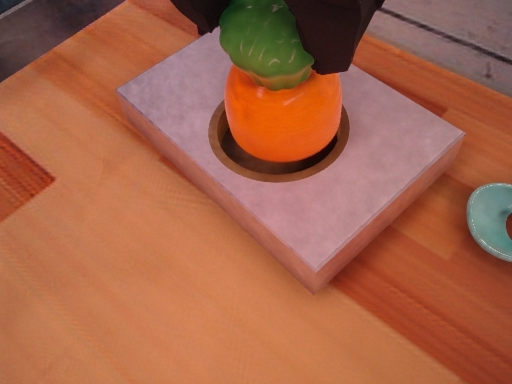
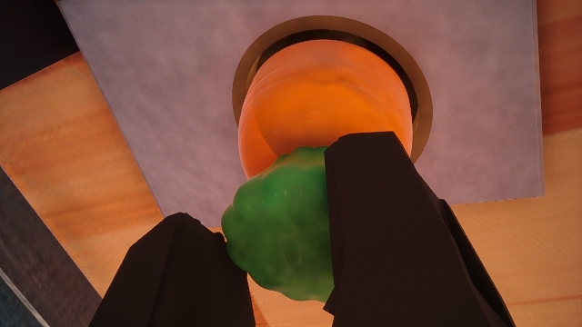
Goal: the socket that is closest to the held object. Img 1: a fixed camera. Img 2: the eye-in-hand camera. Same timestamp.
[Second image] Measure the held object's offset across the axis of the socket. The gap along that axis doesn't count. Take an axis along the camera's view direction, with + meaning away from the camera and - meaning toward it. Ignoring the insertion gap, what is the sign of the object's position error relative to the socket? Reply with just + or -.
-
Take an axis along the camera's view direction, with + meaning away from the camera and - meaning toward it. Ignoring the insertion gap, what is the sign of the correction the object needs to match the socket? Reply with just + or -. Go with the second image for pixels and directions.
+
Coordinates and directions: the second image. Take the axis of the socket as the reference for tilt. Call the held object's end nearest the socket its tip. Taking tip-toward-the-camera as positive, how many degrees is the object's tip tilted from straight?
4 degrees
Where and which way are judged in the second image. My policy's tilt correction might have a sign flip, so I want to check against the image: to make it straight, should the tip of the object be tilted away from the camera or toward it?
The tip should be tilted away from the camera.
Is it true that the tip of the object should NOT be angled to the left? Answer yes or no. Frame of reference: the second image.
yes
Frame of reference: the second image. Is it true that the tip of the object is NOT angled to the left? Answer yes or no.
no
